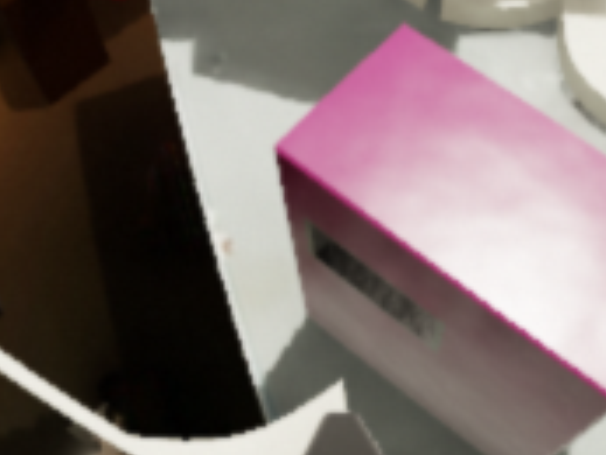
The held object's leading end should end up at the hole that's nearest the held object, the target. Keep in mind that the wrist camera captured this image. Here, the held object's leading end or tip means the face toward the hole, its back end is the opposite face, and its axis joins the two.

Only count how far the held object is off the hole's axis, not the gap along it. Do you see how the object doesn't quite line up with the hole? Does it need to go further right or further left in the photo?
It needs to go further left.
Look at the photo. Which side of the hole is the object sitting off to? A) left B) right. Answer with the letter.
B
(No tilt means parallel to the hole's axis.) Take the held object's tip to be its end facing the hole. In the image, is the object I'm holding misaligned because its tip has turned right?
No
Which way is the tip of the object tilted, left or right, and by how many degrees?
Left, 13.4 degrees
